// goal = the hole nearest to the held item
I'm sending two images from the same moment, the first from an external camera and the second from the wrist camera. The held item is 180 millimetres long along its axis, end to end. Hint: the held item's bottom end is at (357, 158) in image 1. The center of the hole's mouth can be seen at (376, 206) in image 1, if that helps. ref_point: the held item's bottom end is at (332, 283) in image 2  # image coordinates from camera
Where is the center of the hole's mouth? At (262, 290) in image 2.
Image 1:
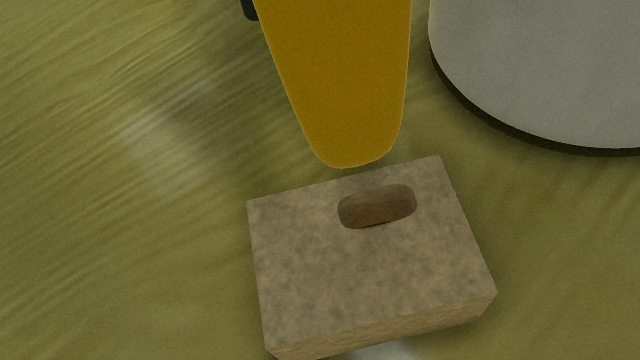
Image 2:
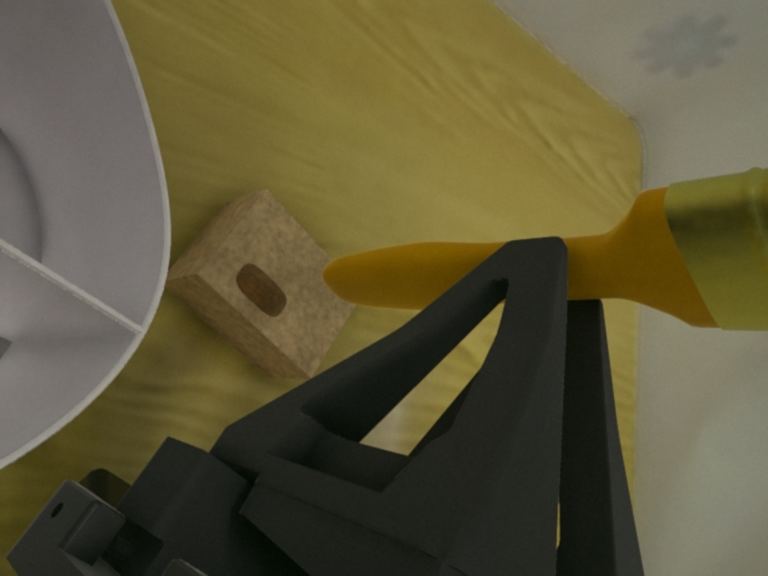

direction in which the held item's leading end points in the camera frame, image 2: [-0.67, 0.03, 0.74]
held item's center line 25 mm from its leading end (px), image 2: (382, 280)

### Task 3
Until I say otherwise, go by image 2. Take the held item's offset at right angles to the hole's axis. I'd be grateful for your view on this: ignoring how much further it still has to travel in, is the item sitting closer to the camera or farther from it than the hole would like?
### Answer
farther

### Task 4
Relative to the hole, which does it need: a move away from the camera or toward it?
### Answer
toward
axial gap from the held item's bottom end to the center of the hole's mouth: 33 mm

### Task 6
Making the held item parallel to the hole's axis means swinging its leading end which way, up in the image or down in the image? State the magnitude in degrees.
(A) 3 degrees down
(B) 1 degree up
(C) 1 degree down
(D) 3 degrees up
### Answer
A
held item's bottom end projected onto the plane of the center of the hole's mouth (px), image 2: (277, 290)
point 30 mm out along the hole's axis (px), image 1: (375, 145)
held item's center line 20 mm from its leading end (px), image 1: (347, 93)
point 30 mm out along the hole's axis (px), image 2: (311, 283)

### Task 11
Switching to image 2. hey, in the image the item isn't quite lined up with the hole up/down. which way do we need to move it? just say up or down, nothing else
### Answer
up

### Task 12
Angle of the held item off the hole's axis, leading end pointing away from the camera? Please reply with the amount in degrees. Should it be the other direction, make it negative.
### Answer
1
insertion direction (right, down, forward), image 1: [0.12, 0.51, 0.85]
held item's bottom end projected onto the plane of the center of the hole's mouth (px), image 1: (363, 223)

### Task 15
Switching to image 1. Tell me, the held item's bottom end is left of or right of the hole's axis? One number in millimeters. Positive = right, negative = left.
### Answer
-4

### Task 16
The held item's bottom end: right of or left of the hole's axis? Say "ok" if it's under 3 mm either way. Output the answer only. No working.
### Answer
left
